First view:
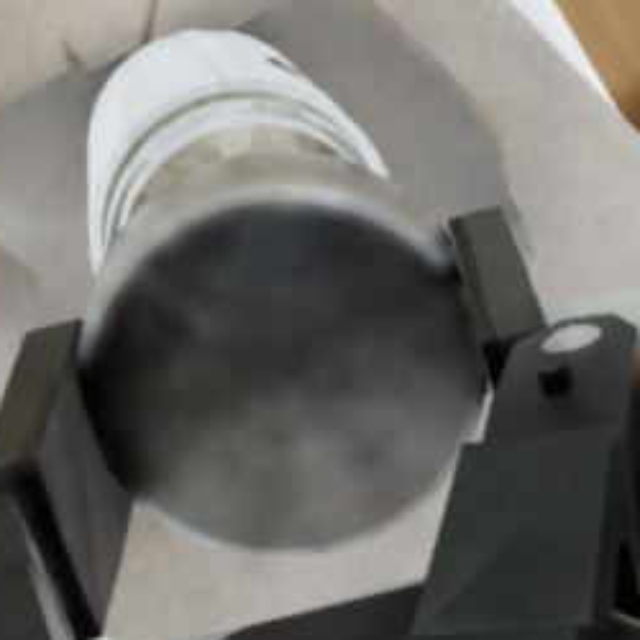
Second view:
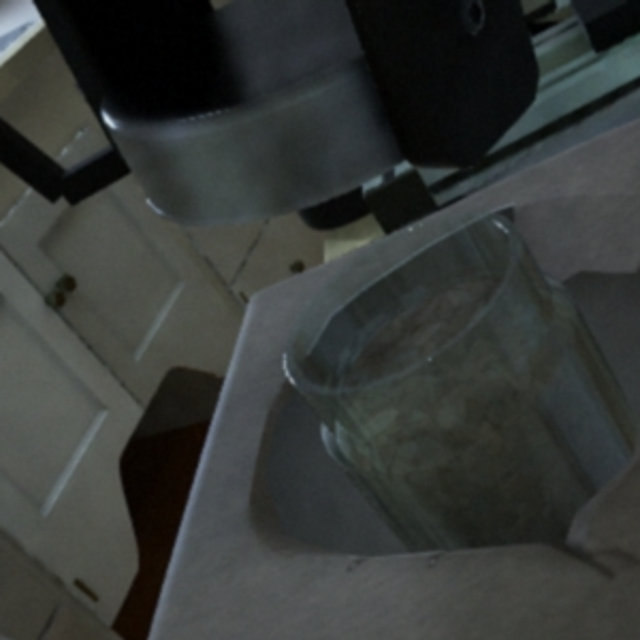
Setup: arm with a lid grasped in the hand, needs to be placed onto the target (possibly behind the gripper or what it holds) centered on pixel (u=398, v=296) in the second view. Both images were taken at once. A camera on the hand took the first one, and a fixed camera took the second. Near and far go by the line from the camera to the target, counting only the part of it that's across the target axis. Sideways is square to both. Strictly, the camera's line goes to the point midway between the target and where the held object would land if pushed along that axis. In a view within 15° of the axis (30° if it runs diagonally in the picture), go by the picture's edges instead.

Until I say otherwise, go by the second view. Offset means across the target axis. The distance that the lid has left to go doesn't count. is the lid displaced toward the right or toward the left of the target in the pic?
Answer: toward the right
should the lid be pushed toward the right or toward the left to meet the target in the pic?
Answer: toward the left
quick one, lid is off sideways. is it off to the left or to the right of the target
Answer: to the right
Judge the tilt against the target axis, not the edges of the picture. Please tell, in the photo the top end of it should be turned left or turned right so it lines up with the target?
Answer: left
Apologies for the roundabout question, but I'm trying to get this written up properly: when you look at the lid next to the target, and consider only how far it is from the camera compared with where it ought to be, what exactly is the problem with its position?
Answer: It's too far from the camera
